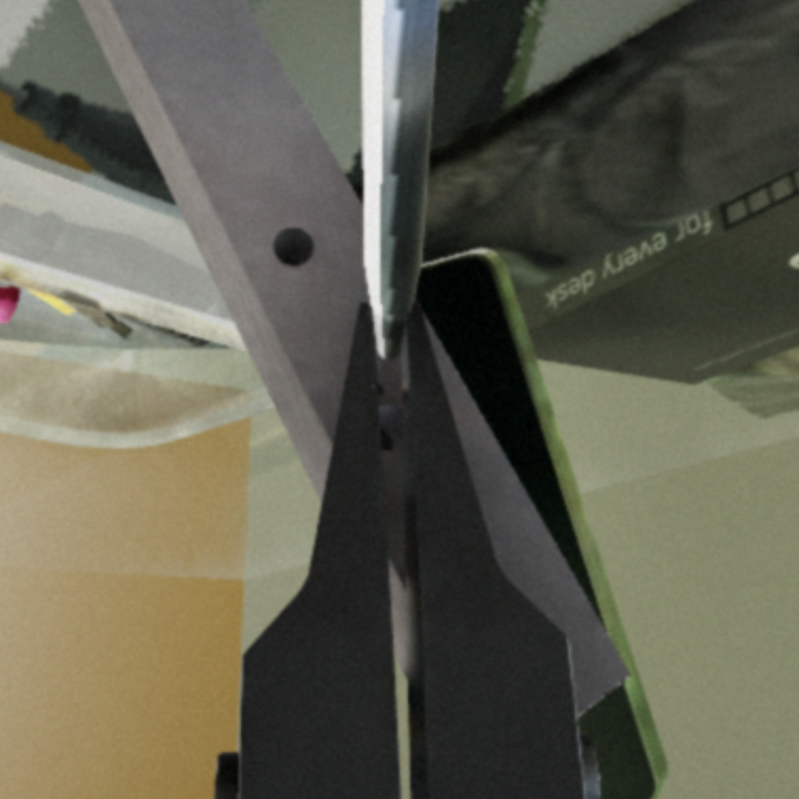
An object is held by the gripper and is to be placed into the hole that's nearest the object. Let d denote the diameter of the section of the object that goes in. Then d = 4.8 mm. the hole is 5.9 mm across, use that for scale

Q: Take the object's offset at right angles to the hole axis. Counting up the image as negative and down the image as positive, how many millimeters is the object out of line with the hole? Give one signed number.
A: -2.5 mm
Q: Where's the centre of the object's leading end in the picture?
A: [390, 348]
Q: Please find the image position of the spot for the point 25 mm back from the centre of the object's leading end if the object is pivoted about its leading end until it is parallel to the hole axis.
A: [443, 267]
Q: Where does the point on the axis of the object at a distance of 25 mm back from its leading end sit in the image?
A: [393, 227]
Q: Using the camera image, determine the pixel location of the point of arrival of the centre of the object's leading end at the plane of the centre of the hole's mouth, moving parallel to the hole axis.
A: [352, 406]
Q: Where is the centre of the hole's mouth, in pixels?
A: [389, 427]
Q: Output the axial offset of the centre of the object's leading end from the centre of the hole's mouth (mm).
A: 25.1 mm
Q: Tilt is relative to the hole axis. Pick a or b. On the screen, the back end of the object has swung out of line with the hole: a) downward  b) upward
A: b
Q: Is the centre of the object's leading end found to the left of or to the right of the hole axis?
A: left
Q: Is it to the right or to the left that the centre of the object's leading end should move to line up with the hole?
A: right
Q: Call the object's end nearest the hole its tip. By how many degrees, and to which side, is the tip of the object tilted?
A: 11° to the right
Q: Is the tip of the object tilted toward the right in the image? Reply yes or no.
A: yes
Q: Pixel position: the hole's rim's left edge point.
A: [367, 426]
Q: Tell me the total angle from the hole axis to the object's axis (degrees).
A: 14°
